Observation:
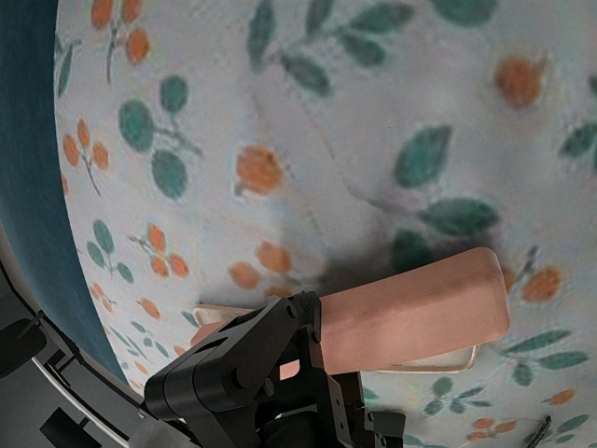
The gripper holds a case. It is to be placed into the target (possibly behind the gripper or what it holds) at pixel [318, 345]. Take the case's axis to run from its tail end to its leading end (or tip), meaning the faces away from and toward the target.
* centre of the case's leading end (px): (325, 329)
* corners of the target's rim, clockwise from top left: (191, 309), (480, 322), (470, 370), (213, 348)
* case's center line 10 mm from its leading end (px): (320, 341)
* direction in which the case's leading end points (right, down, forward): [0.32, -0.40, 0.86]
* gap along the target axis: 8.0 mm
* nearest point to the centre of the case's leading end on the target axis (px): (314, 354)
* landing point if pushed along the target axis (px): (329, 320)
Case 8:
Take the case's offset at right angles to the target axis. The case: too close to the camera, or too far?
Too close
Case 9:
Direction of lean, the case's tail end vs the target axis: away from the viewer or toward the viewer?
toward
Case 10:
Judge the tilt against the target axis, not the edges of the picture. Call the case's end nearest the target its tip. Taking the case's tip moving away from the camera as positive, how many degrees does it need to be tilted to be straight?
-4°
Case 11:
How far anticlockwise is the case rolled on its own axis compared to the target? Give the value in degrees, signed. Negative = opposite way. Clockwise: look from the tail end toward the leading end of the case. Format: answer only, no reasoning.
17
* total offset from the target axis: 27.9 mm
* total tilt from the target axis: 4 deg
